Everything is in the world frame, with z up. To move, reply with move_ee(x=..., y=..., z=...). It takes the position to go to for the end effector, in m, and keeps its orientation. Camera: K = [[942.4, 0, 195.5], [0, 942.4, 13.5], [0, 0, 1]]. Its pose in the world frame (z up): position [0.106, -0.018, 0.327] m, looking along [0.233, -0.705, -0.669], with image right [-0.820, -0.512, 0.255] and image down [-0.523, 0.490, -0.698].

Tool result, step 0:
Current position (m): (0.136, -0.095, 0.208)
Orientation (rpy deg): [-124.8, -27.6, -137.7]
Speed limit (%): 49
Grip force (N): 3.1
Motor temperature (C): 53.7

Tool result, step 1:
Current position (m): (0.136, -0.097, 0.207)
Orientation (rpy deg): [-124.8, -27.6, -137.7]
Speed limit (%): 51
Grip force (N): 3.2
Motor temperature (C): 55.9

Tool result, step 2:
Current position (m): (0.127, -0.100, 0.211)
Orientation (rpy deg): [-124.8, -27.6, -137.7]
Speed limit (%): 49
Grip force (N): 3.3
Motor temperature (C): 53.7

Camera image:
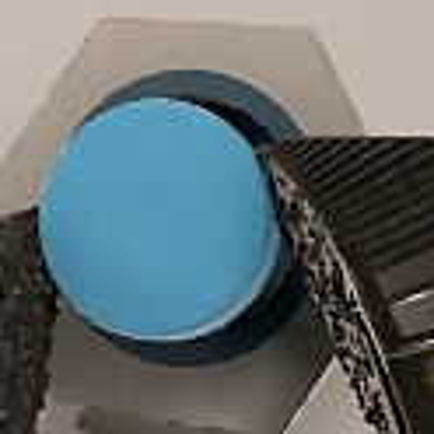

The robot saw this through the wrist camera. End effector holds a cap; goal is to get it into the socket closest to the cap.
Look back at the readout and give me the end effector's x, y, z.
(0.127, -0.100, 0.211)
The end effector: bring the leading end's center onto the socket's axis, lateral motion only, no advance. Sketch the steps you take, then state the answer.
Now at (0.127, -0.100, 0.211)
Move by (0.002, -0.001, 0.000)
x: 0.127 + 0.002 = 0.129
y: -0.100 - 0.001 = -0.101
z: 0.211 + 0.000 = 0.211
Answer: move_ee(x=0.129, y=-0.101, z=0.211)
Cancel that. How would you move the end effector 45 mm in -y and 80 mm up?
move_ee(x=0.127, y=-0.145, z=0.291)
